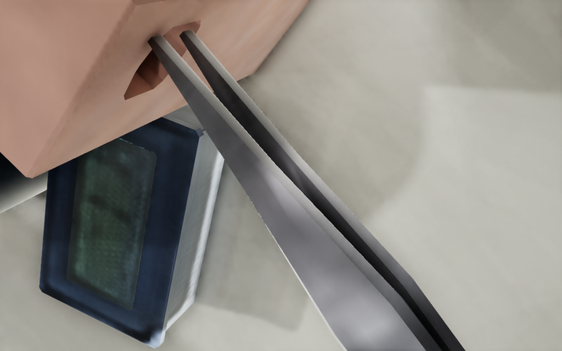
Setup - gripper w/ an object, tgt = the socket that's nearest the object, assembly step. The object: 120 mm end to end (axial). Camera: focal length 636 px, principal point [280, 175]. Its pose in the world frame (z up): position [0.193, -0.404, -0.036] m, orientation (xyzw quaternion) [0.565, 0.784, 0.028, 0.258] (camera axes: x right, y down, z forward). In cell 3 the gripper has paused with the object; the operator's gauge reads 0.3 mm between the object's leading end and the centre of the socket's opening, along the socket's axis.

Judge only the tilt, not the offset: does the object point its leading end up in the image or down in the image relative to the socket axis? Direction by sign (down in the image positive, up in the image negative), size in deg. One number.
-10
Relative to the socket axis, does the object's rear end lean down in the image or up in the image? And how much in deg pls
down, 10°
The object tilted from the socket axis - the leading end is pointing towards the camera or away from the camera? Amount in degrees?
towards, 1°
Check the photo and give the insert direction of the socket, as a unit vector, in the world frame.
[-0.41, -0.91, 0.00]
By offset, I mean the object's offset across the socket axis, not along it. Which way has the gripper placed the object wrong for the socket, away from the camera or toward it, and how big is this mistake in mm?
Toward the camera, 5.0 mm.
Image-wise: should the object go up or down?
Down
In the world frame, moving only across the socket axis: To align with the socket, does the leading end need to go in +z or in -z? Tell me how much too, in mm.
-z, 3.1 mm
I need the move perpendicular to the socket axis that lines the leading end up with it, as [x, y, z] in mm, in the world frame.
[4.3, -1.9, -3.1]
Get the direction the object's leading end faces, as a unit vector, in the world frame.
[-0.55, -0.83, -0.06]
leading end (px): [170, 35]
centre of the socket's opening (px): [162, 60]
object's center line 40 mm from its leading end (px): [394, 337]
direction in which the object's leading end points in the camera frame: [-0.59, -0.80, 0.02]
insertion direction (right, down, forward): [-0.72, -0.69, 0.05]
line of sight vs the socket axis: 73°
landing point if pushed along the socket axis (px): [168, 33]
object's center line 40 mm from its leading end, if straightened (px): [445, 295]
